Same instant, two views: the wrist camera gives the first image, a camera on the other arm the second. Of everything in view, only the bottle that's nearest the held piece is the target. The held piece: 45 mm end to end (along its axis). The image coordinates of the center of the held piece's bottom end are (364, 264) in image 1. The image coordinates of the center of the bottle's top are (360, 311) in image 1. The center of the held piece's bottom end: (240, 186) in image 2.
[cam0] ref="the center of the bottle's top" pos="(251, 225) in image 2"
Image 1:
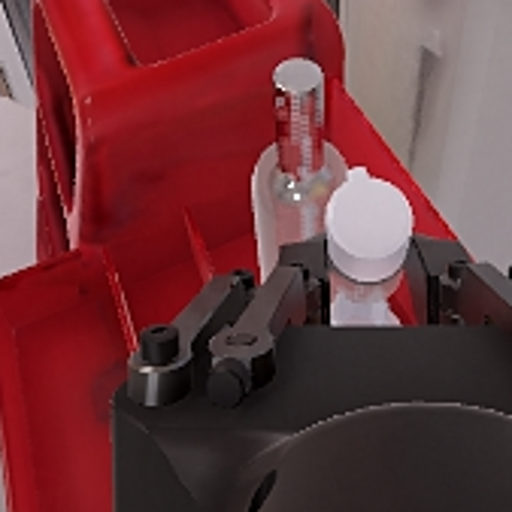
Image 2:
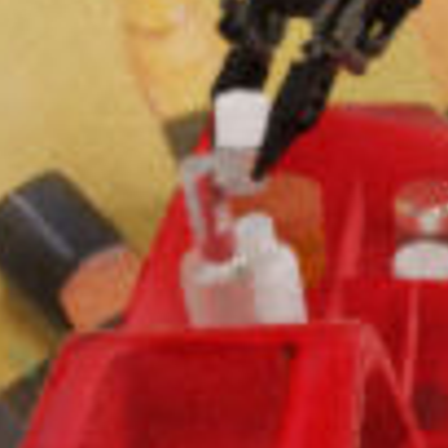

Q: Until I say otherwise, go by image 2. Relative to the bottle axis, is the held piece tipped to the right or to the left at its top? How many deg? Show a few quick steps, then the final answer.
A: Bottom at (240, 186)
30 mm back along its center line: (241, 127)
If it were straight, that would be at (229, 132)
The difference has a component of 13.1 px to the right
At about 2.24 px/mm, that's 13.1 / 2.24 = 5.8 mm
Its top leans asin(5.8 / 30) = 11° that way, so its bottom points to the left
Final answer: right, 11°
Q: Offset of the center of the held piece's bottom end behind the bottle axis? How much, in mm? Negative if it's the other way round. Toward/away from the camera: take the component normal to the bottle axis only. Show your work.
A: Image 2: bottom at (240, 186), bottle at (251, 225)
Image 1: bottom at (364, 264), bottle at (360, 311)
Let g be the gap along the axis, d the offset away from image 2's camera, and s the offset to the right in image 2
s ≈ -2.0 mm
In image 2 it looks 19.9 mm out along the axis: 0.83 g + 0.56 d = 19.9
In image 1 it looks 13.9 mm out along the axis: 0.48 g - 0.58 d - 0.66 s = 13.9
Solving: g = 24.8 mm, d = -1.2 mm
Final answer: -1.2
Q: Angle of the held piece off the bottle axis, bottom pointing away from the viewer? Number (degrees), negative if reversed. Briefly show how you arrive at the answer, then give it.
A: If it were straight, the held piece would be seen about 58° from end-on
It's seen about 69° from end-on
Its top leans 69 - 58 = 11° away from the viewer, so its bottom points toward the viewer
Final answer: -11
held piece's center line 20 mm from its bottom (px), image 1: (366, 245)
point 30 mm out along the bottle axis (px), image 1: (363, 262)
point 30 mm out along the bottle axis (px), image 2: (242, 175)
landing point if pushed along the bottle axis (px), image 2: (247, 227)
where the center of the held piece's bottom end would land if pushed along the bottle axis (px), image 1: (362, 304)
